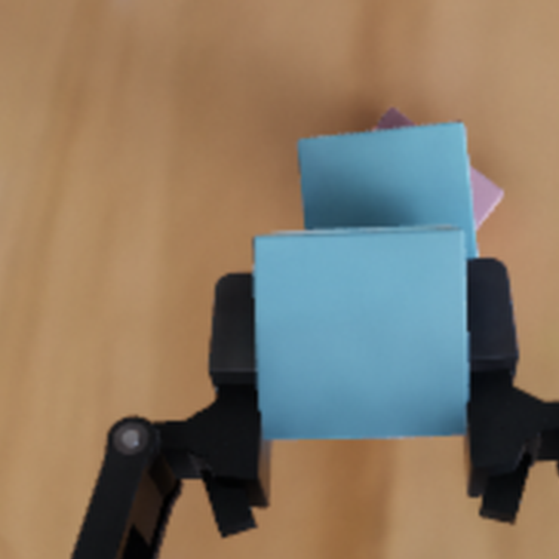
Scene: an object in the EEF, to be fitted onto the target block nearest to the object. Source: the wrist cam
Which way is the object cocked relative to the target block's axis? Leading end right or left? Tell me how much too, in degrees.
Left, 4°
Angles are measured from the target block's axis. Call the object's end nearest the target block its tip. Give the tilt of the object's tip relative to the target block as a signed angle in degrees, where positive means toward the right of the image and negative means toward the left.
-4°
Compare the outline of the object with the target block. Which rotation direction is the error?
Clockwise
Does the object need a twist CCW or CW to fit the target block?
It needs a 4° twist CCW.
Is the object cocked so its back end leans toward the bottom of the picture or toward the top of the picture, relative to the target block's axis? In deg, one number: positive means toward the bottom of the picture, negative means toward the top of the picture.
0
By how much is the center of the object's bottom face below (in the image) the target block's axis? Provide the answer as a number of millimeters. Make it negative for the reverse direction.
17.3
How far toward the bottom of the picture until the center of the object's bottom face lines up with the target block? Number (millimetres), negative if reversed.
-17.3
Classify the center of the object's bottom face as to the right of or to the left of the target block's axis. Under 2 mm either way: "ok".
Left
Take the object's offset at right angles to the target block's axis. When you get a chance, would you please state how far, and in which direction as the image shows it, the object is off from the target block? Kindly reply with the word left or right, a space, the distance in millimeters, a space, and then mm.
left 3.4 mm
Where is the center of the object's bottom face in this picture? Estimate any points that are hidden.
(366, 314)
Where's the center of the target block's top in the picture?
(387, 214)
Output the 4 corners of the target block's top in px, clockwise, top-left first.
(295, 138), (464, 119), (481, 290), (310, 307)
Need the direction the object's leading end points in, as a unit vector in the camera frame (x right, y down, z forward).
[0.10, 0.14, 0.99]
